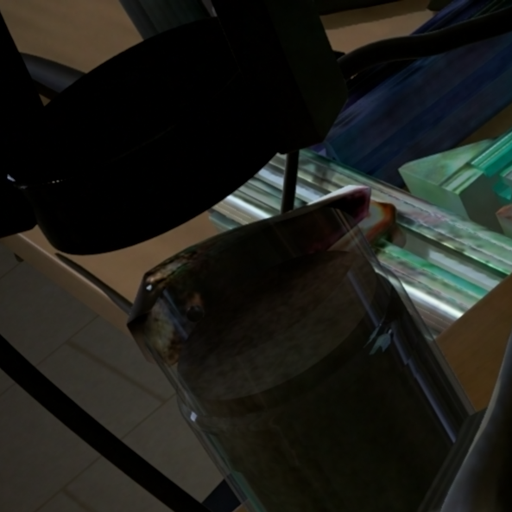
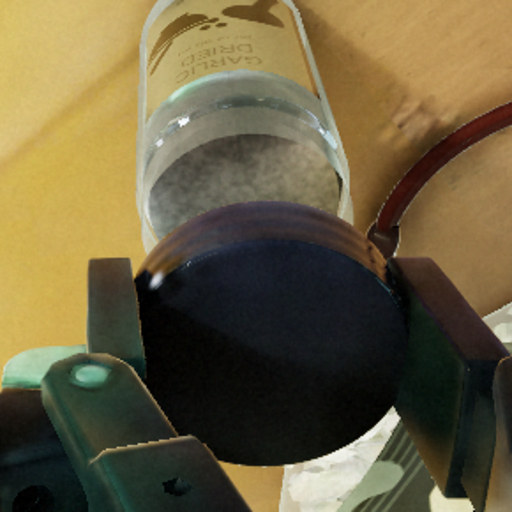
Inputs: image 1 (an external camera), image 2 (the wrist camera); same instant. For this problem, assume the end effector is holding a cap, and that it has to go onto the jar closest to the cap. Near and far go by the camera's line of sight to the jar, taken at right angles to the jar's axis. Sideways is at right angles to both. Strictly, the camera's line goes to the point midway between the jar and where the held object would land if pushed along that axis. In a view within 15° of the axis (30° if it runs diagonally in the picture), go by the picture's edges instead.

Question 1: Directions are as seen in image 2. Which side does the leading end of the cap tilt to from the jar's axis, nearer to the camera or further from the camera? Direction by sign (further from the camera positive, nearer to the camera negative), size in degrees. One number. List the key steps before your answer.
If it were straight, the cap would be seen about 38° from end-on
It's seen about 35° from end-on
Its back end leans 38 - 35 = 3° nearer to the camera, so its leading end points further from the camera
Answer: 3
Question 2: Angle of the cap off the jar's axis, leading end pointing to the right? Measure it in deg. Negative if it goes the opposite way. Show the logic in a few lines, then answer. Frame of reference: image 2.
Leading end at [260, 316]
10 mm back along its center line: [264, 352]
If it were straight, that would be at [265, 354]
The difference has a component of 0.3 px to the left
At about 6.38 px/mm, that's 0.3 / 6.38 = 0.0 mm
Its back end leans asin(0.0 / 10) = 0° that way
Answer: 0
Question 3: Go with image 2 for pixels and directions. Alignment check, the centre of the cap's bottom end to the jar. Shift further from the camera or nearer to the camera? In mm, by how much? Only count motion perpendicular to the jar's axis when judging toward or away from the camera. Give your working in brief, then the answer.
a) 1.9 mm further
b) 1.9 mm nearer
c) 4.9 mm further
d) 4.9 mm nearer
Image 2: leading end at [260, 316], jar at [243, 204]
Image 1: leading end at [174, 165], jar at [275, 322]
Let g be the gap along the axis, d the offset away from image 2's camera, and s the offset to the right in image 2
s ≈ 0.3 mm
In image 2 it looks 18.9 mm out along the axis: 0.52 g + 0.85 d = 18.9
In image 1 it looks 28.4 mm out along the axis: 0.88 g - 0.46 d - 0.13 s = 28.4
Solving: g = 33.3 mm, d = 1.9 mm
Answer: b
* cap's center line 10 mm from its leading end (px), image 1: [141, 112]
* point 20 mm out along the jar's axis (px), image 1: [215, 227]
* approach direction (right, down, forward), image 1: [0.41, 0.74, 0.53]
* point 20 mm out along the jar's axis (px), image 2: [251, 262]
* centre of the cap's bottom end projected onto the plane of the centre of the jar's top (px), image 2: [245, 212]
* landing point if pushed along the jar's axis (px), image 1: [277, 328]
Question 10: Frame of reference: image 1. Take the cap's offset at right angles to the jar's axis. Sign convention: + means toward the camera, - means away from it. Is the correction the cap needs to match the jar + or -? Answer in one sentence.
The correction is -.
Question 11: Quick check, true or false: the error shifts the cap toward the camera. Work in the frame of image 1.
True
